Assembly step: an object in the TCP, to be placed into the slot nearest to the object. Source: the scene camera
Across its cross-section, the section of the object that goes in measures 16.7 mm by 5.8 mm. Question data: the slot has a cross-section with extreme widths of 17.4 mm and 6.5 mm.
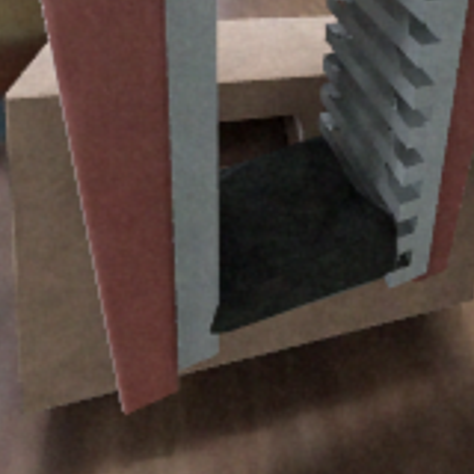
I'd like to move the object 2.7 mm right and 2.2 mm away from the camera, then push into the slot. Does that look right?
No. That move goes the wrong way. Tilt the object's tail end 6.5 degrees left and 2.1 degrees away from the camera, pivoting on its leading end. Turn it 3.9 degrees clockwise, as seen from its tail end. Shift the object 2.7 mm left and 2.2 mm away from the camera. Then push it straight in.
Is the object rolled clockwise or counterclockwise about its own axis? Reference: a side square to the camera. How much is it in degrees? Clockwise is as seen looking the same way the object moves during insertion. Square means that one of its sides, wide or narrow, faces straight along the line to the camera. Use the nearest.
Clockwise, 15.3 degrees
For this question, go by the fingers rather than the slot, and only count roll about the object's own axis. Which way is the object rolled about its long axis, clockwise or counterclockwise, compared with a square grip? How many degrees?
Counterclockwise, 0.8 degrees
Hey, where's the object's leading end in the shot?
(261,166)
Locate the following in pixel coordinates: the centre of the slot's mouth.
(235,142)
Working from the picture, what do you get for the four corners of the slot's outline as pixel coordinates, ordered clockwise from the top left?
(162,127), (303,113), (302,156), (162,174)
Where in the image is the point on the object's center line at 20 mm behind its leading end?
(305,277)
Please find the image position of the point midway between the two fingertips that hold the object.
(279,243)
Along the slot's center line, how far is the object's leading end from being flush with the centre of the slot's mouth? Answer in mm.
10.8 mm
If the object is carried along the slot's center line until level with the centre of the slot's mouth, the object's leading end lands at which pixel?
(256,123)
